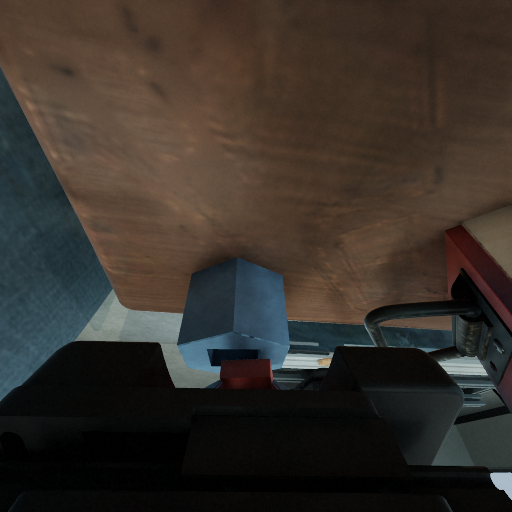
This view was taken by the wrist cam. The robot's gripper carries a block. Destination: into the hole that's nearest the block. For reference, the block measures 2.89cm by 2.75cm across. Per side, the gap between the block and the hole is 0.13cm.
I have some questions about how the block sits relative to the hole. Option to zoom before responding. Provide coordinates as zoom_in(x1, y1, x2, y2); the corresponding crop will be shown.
zoom_in(160, 310, 310, 460)
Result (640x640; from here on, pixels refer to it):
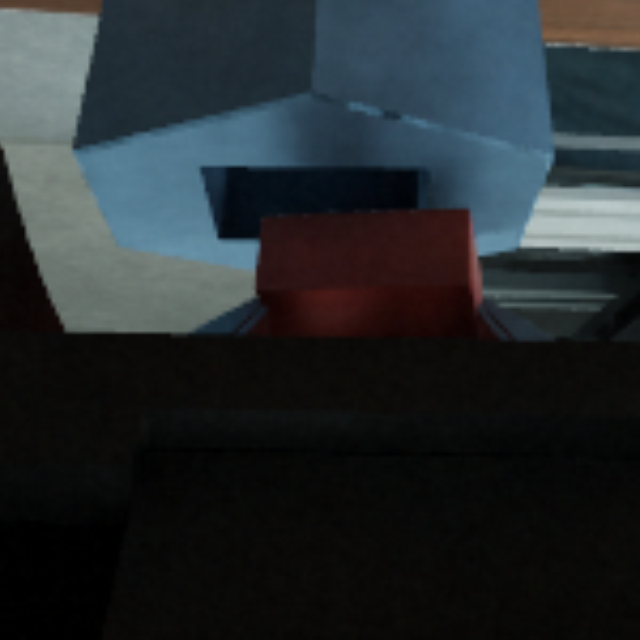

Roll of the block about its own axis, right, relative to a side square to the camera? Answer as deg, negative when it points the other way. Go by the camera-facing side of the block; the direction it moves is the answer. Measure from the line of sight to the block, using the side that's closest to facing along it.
-8

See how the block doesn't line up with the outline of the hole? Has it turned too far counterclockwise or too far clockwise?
counterclockwise

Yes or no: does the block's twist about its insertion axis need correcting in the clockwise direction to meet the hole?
Yes

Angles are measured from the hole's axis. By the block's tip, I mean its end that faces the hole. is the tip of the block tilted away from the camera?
yes

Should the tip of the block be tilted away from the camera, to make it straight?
No

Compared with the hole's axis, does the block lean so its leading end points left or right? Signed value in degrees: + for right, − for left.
1

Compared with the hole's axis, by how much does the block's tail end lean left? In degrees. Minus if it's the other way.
1

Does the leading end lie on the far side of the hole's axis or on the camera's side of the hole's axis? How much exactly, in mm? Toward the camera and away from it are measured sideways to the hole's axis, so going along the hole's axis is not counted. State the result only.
Far side, 2.2 mm

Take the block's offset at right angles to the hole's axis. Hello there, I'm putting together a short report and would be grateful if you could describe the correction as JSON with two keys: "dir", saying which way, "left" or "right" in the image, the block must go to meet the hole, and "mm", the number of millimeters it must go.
{"dir": "left", "mm": 8.9}

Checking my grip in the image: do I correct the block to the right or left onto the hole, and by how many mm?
Left, 8.9 mm
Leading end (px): (377, 247)
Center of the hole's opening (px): (317, 207)
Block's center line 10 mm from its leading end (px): (375, 321)
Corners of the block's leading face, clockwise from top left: (260, 213), (470, 205), (482, 277), (297, 284)
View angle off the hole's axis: 71 deg
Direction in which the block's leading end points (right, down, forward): [0.01, -0.71, 0.71]
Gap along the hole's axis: 4.9 mm
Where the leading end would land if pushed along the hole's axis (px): (377, 213)
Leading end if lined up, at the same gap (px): (316, 241)
